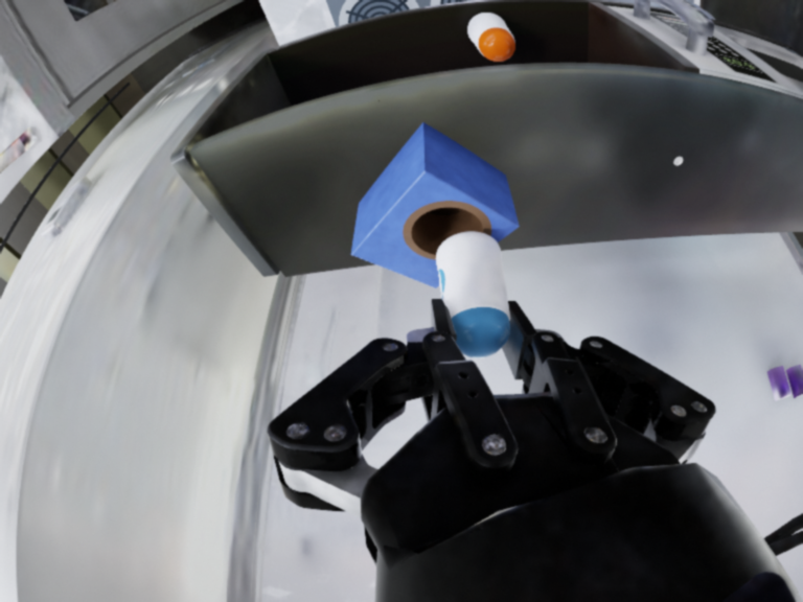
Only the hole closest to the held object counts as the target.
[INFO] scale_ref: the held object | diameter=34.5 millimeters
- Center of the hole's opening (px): [447, 233]
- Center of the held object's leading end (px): [468, 252]
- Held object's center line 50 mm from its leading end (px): [479, 333]
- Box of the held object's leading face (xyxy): [437, 229, 498, 273]
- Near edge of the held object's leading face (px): [466, 229]
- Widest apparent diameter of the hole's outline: 72 px
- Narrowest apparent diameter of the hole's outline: 48 px
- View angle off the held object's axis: 45.6 degrees
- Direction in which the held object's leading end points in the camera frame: [0.02, -0.80, 0.61]
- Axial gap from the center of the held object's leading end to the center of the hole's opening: 4 mm
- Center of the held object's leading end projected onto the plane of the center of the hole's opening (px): [467, 247]
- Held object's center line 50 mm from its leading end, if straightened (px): [475, 339]
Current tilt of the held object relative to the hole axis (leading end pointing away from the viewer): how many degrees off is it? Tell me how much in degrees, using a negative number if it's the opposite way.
5.7
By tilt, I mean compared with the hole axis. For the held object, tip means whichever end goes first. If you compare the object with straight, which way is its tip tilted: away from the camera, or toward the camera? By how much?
Away from the camera, 5.7 degrees
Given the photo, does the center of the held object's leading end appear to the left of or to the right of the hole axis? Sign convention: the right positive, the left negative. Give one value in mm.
10
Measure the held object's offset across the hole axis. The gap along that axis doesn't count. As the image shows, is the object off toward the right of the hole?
Yes
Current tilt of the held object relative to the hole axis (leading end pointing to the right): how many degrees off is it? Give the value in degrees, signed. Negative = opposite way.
-1.9
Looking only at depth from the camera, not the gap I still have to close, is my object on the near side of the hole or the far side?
It's on the far side.
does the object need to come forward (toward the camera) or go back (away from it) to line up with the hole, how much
forward, 12 mm
